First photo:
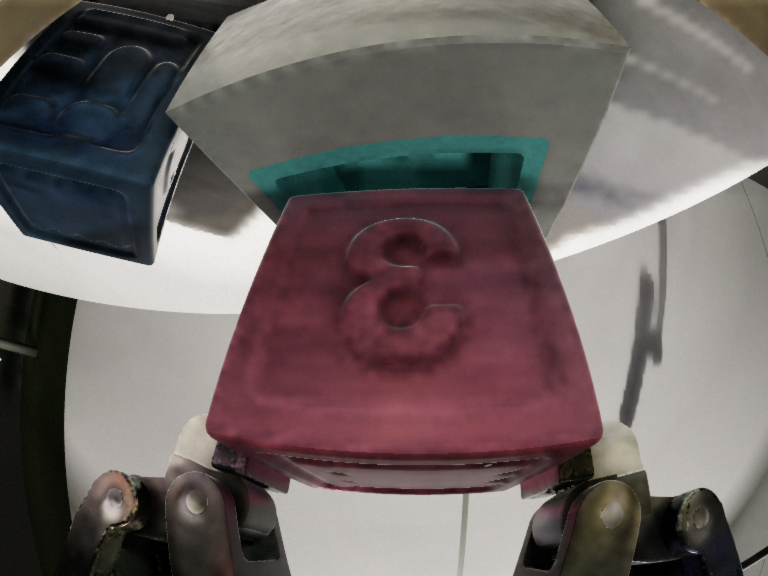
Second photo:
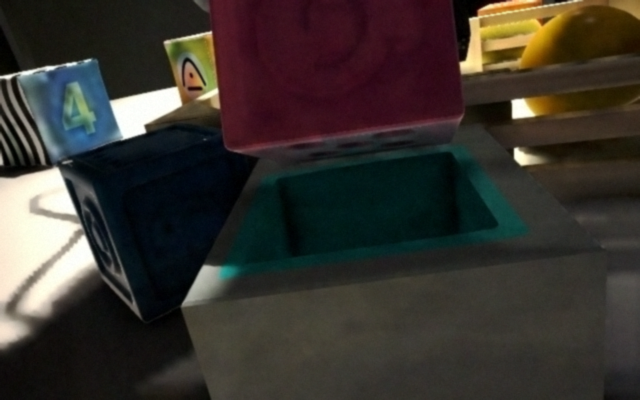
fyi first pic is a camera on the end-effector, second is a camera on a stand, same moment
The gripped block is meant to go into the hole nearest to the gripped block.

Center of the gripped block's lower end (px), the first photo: (409, 270)
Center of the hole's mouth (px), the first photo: (409, 223)
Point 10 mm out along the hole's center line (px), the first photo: (410, 255)
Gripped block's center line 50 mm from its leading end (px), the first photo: (405, 465)
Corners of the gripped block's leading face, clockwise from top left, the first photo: (288, 193), (524, 185), (490, 324), (333, 325)
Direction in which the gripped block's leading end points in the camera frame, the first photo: [0.06, -0.76, 0.65]
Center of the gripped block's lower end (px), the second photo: (355, 146)
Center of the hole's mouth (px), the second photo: (364, 197)
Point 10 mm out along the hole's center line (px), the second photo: (358, 162)
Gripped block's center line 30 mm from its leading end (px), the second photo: (342, 34)
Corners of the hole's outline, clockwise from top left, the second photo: (276, 177), (449, 149), (501, 228), (243, 264)
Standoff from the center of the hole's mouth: 14 mm
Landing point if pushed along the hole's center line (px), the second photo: (363, 197)
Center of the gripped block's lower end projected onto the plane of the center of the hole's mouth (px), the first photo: (408, 223)

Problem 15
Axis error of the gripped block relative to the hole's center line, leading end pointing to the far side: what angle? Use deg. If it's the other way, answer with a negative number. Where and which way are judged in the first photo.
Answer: 23

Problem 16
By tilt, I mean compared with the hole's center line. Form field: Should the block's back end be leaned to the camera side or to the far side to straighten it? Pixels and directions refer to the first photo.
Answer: The back end should be leaned 23° to the far side.

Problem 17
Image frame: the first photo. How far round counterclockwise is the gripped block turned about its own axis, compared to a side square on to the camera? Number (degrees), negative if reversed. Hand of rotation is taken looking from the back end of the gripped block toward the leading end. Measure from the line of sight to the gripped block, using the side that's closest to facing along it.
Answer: 2

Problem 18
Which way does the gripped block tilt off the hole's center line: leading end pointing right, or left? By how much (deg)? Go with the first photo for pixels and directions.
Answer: Right, 1°

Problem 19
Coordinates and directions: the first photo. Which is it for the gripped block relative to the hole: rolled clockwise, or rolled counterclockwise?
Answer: Clockwise

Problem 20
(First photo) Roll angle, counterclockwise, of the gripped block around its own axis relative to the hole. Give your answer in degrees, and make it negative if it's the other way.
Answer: -6

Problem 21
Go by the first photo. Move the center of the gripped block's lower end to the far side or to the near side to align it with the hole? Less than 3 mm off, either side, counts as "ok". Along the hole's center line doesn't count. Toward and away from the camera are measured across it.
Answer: ok
